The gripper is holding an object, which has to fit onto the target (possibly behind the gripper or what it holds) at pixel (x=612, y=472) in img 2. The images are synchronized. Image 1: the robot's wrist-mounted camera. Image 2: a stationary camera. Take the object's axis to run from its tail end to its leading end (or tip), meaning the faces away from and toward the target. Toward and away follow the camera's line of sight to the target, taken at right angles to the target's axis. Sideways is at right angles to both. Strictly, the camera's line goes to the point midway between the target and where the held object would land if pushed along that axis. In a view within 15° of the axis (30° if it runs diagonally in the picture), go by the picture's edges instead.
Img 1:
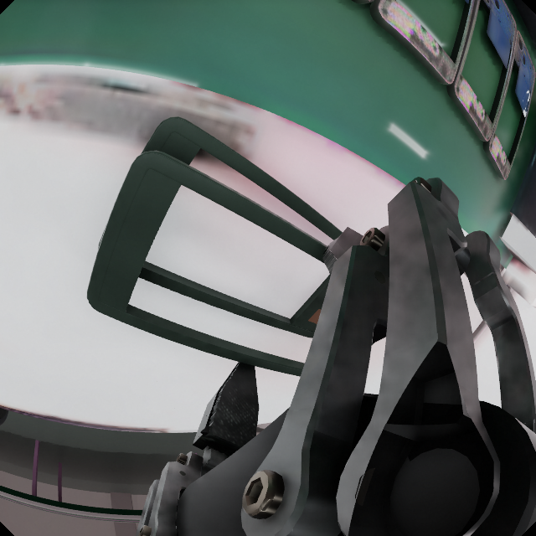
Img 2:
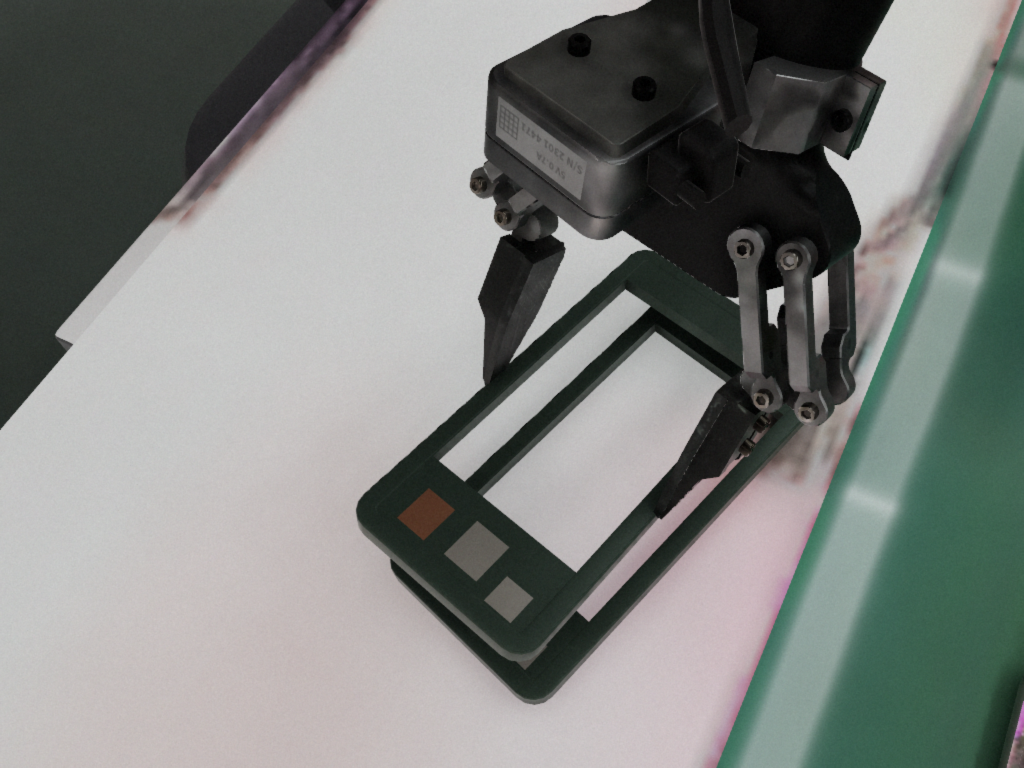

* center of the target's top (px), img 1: (267, 263)
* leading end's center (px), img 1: (269, 301)
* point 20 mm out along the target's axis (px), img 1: (280, 285)
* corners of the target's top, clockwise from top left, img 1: (169, 107), (383, 267), (315, 341), (92, 258)
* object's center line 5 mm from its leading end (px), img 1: (271, 307)
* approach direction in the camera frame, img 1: [-0.31, -0.54, 0.78]
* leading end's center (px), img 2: (589, 433)
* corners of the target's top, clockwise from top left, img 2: (378, 559), (675, 281), (832, 390), (533, 712)
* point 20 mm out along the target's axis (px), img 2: (613, 447)
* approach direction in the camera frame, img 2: [0.06, 0.51, 0.86]
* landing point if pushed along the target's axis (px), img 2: (589, 457)
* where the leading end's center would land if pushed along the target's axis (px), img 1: (258, 278)

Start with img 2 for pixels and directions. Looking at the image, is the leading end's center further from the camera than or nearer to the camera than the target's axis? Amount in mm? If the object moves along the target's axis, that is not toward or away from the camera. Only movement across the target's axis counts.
further, 5.7 mm

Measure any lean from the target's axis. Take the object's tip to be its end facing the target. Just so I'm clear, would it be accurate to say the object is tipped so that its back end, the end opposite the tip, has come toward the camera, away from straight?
No

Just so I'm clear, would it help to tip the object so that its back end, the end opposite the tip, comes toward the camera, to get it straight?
Yes

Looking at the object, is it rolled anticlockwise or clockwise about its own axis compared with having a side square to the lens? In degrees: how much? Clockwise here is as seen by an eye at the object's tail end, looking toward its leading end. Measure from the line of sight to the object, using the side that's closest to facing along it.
clockwise, 27°

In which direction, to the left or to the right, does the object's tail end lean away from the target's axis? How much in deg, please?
right, 7°

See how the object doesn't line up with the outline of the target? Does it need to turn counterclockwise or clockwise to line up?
clockwise

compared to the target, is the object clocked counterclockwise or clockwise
counterclockwise
